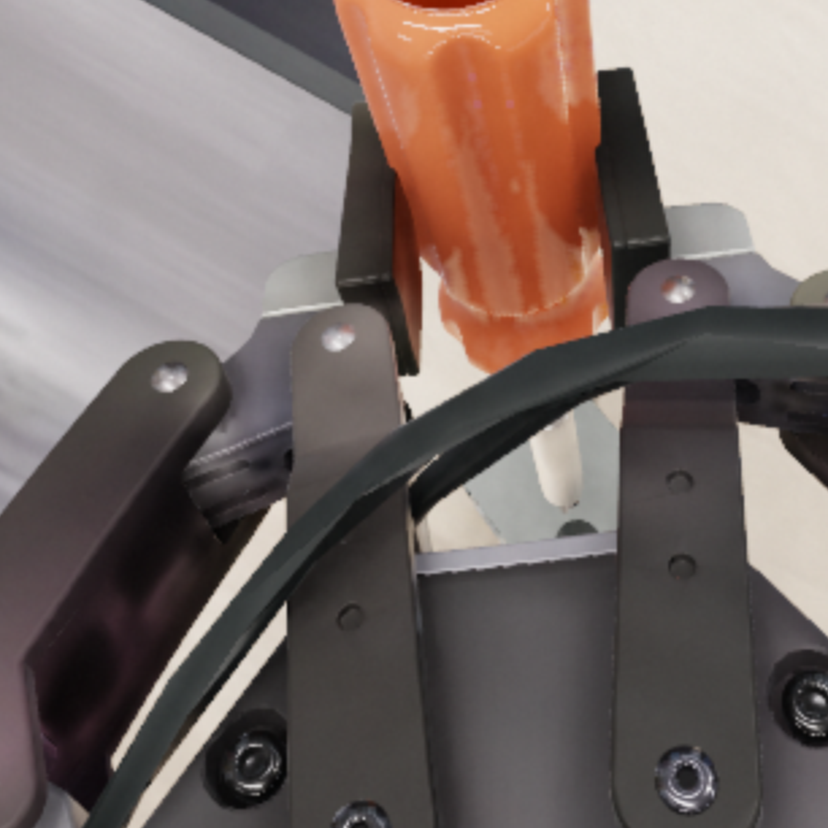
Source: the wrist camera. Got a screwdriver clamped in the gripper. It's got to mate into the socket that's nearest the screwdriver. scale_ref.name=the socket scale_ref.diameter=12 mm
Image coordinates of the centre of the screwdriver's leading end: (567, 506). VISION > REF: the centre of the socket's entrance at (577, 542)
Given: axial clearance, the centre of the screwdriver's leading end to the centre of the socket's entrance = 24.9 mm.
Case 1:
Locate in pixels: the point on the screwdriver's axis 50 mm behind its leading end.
(550, 427)
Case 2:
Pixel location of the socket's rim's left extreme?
(554, 543)
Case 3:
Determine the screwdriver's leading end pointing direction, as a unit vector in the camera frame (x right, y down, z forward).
[0.09, 0.58, 0.81]
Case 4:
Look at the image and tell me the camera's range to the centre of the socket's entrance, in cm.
31.9 cm
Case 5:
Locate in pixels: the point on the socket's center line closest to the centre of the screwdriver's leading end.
(571, 521)
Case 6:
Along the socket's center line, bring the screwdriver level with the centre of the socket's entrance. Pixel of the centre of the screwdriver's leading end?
(573, 528)
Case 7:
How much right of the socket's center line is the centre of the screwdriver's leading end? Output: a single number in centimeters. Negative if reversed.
-0.10
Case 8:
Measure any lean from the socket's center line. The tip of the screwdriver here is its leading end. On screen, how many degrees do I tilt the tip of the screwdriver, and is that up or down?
5°, up
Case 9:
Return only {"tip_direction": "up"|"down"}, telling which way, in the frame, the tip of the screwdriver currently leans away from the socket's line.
{"tip_direction": "down"}
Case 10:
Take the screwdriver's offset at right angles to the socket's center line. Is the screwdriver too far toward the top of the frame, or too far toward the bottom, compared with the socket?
Too far toward the top
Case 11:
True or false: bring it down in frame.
True
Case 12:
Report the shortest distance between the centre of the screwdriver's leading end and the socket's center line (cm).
0.37 cm
